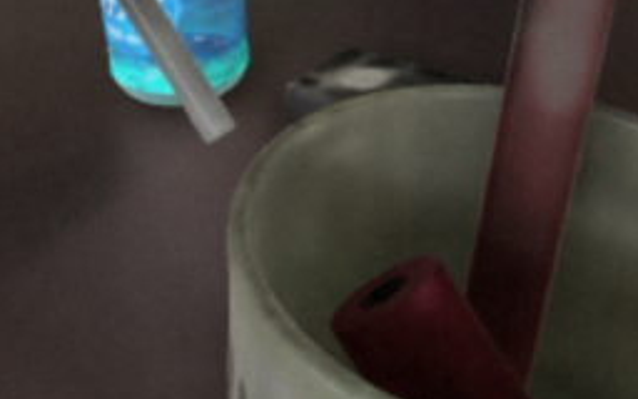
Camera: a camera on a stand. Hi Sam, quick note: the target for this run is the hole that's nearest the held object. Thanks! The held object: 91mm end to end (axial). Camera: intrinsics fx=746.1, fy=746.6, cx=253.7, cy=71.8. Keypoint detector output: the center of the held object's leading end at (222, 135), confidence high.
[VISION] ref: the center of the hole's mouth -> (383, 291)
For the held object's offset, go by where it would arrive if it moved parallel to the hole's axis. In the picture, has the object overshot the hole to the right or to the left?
It has overshot to the left.
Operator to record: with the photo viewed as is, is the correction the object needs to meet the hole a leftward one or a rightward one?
Rightward
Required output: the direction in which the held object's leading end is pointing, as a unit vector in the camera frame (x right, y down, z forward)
[0.53, 0.84, -0.06]
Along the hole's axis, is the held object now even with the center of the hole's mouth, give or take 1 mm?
No
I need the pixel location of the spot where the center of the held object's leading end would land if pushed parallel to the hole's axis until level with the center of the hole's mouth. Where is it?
(340, 321)
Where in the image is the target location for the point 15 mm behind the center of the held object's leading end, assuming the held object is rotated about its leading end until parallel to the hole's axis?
(179, 68)
